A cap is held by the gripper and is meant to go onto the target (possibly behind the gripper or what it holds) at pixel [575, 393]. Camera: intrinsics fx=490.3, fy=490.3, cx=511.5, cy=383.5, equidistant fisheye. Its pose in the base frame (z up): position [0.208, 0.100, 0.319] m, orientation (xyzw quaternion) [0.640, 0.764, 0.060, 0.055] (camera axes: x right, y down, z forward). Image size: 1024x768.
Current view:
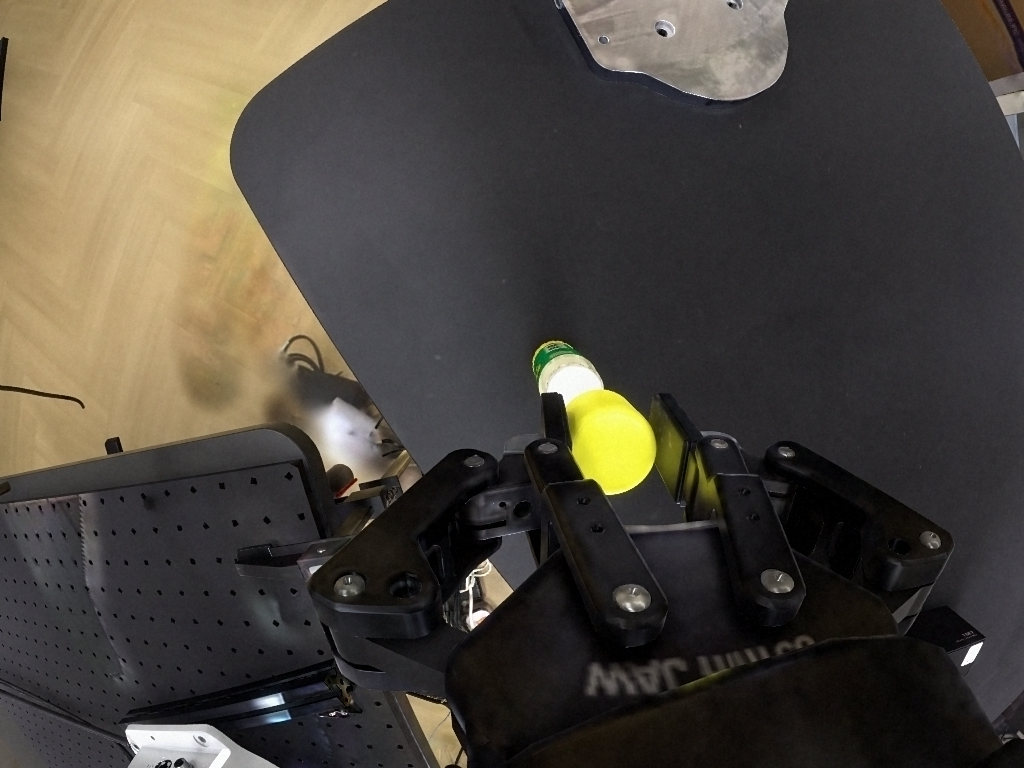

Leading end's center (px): x=598, y=429
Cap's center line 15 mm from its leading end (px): x=605, y=440
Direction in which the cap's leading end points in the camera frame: [0.01, -0.17, 0.98]
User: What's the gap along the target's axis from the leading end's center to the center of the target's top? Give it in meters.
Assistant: Unclear when looking along the axis: roughly 0.0110 to 0.0340 m. A side view would settle it.
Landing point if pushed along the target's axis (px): x=586, y=411
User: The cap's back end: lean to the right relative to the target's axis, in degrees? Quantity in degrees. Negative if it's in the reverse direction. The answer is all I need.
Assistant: 0
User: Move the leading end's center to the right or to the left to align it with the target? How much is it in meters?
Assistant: 0.0052 m left
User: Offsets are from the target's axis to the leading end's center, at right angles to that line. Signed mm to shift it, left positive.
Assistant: 5.2 mm
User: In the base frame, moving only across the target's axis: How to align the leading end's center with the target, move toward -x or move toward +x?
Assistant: -x
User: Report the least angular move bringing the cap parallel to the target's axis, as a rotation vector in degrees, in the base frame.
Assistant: [0, -1, 0]
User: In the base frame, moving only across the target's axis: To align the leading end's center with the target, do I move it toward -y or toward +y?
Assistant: -y
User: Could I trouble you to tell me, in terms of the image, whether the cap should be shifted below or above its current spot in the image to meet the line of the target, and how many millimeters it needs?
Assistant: Above, 8.1 mm
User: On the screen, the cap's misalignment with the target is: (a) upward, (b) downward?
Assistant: (b) downward
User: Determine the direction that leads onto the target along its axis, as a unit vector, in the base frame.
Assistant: [0.00, 0.00, -1.00]
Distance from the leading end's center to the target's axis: 0.0096 m
